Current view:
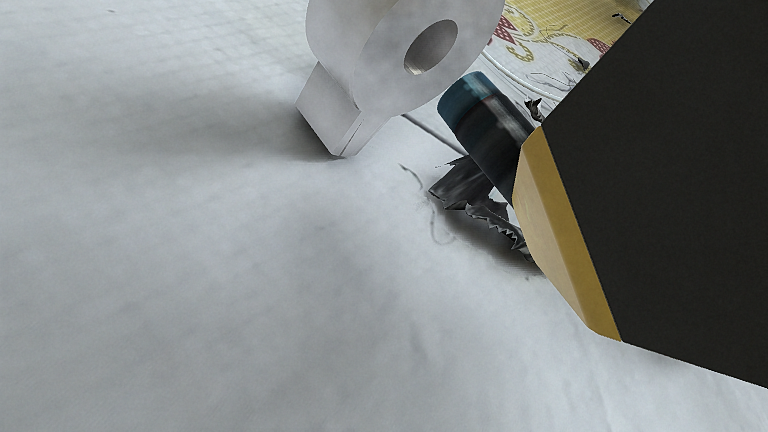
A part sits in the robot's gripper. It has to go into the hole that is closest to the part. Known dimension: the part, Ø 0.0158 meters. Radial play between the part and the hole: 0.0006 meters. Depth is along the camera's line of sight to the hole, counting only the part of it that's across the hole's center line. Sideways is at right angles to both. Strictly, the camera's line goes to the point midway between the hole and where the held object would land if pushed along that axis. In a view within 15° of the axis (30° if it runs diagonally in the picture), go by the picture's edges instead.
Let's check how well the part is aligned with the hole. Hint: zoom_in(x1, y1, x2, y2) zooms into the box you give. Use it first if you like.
zoom_in(360, 0, 570, 210)
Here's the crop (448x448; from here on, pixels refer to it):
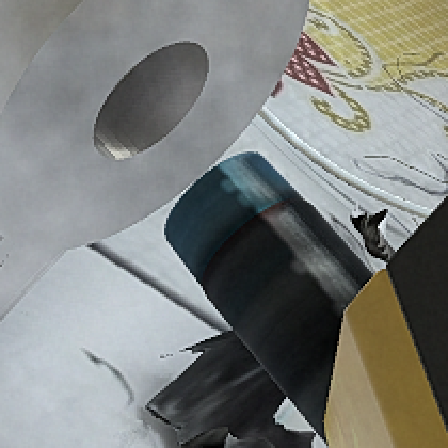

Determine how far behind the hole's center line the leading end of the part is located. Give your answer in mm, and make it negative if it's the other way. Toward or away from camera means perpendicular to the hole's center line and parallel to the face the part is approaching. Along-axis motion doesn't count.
3

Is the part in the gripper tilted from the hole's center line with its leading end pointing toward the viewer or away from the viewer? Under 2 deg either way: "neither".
neither

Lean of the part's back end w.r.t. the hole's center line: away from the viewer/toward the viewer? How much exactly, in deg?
1 deg away

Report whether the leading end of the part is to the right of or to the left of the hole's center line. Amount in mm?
2 mm left

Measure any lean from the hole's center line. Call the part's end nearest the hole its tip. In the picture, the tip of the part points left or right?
right

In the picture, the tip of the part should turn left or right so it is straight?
left

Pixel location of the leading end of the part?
(214, 198)

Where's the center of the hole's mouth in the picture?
(151, 102)

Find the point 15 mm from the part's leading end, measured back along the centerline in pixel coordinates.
(292, 290)

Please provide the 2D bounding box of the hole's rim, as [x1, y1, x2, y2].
[93, 41, 208, 159]

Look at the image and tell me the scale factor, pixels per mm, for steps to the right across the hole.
8.7

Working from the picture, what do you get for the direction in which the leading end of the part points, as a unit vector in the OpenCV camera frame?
[-0.55, -0.78, 0.31]

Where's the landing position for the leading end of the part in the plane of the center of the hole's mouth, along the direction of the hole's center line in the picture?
(146, 123)
